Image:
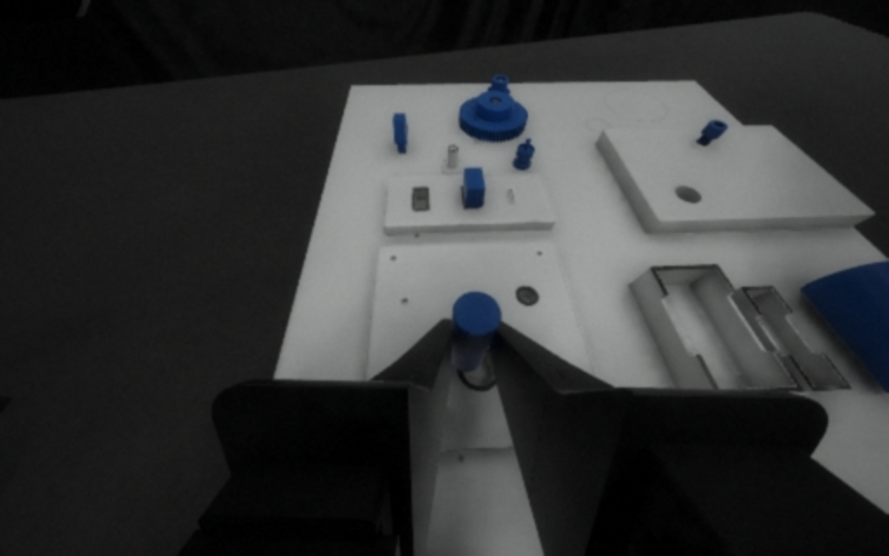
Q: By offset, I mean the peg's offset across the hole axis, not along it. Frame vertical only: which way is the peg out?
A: Toward the top
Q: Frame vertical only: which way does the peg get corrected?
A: Toward the bottom
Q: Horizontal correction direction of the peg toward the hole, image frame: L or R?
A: R
